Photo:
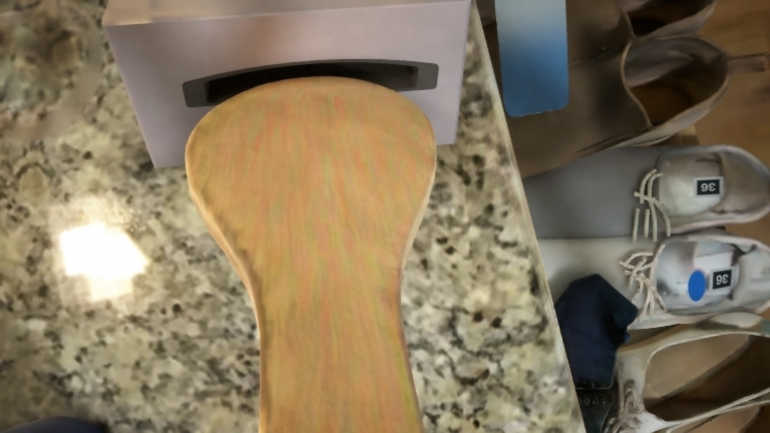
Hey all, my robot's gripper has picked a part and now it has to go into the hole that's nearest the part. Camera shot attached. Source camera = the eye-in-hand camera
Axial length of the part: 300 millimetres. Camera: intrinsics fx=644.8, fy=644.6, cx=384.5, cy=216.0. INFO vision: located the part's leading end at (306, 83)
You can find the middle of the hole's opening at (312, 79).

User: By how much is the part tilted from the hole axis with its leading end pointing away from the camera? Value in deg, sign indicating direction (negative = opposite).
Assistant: 16.4
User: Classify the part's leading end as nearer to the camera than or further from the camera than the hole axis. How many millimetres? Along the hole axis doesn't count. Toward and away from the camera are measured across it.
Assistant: 0.3 mm nearer
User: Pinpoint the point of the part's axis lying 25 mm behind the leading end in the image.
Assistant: (308, 116)
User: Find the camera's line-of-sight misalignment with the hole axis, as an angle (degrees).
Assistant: 36.2
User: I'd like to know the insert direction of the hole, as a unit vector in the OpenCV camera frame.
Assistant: [-0.12, -0.74, 0.66]
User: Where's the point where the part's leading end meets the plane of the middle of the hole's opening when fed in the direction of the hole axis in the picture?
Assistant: (305, 79)
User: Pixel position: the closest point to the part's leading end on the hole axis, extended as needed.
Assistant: (312, 84)
